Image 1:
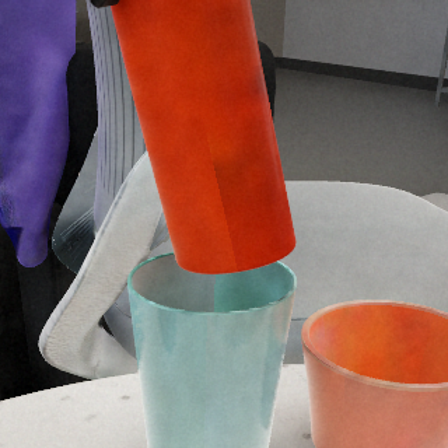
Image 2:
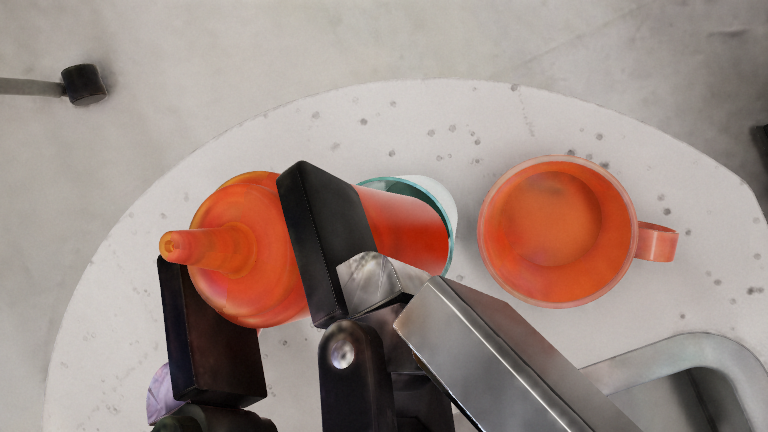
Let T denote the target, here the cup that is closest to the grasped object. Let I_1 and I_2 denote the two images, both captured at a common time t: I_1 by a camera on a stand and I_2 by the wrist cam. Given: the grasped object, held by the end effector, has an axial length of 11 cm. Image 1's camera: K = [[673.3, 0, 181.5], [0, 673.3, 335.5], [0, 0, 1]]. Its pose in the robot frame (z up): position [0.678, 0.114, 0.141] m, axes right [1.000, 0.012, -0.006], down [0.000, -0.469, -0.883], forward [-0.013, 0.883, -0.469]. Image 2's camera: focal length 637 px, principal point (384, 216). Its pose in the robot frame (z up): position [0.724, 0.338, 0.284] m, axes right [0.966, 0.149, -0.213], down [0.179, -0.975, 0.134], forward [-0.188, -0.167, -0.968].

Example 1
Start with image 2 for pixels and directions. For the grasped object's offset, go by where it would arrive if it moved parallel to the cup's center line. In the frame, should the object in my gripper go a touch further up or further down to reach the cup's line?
down
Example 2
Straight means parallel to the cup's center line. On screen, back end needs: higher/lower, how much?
Lower, 6°
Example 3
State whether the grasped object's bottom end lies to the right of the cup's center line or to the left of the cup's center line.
Right
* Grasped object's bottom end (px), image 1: (236, 254)
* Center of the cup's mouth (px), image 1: (212, 277)
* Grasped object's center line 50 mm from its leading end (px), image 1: (207, 66)
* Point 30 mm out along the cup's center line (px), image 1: (213, 172)
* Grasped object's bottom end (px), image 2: (402, 245)
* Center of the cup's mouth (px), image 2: (386, 244)
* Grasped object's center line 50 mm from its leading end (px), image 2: (339, 257)
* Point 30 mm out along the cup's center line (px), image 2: (365, 261)
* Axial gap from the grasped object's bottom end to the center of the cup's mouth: 6.2 mm
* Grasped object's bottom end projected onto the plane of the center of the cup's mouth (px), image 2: (405, 242)
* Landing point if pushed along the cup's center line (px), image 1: (235, 274)
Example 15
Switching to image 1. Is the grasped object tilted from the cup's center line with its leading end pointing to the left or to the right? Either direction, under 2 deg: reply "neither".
Right
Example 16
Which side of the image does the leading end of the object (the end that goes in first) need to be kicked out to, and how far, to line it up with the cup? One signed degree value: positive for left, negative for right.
10°
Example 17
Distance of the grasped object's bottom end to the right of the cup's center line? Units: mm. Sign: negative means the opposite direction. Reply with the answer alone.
6.6
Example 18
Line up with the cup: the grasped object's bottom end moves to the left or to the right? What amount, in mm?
Left, 6.6 mm
